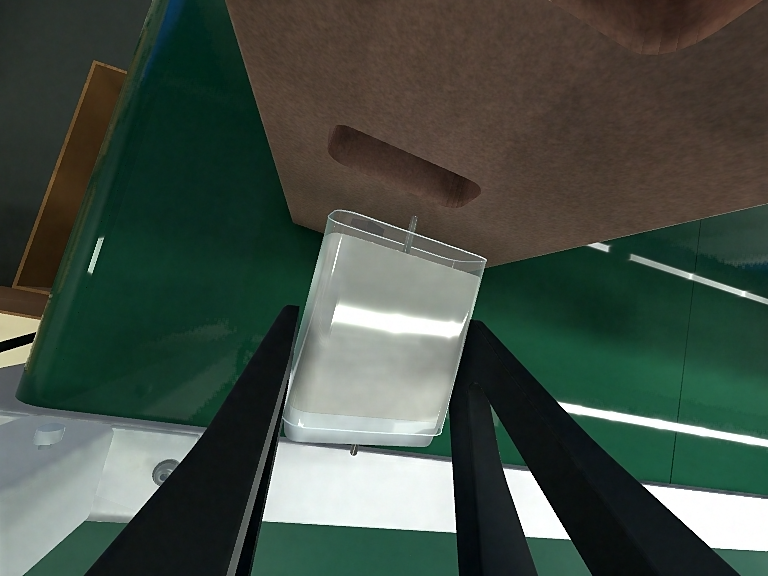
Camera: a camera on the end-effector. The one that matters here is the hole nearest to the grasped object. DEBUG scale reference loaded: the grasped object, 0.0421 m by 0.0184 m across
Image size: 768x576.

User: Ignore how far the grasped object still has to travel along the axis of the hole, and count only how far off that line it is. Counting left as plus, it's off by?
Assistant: -6.6 mm
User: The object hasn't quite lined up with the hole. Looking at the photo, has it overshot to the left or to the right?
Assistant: It has overshot to the right.
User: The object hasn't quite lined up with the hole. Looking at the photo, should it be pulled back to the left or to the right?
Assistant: It should be pulled back to the left.
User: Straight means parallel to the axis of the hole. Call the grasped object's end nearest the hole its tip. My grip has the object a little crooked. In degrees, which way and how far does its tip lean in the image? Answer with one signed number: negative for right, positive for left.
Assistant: 2°
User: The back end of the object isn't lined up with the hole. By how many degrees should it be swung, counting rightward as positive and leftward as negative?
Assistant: -2°
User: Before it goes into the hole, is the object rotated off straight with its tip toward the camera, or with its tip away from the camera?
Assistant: It's rotated with its tip toward the camera.
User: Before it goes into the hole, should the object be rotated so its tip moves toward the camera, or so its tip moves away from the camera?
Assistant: It should be rotated so its tip moves away from the camera.
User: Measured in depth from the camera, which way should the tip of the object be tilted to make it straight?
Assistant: Away from the camera
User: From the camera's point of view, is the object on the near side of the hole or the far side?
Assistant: The near side.
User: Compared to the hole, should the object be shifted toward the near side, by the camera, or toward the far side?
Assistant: Toward the far side, 3.1 mm.
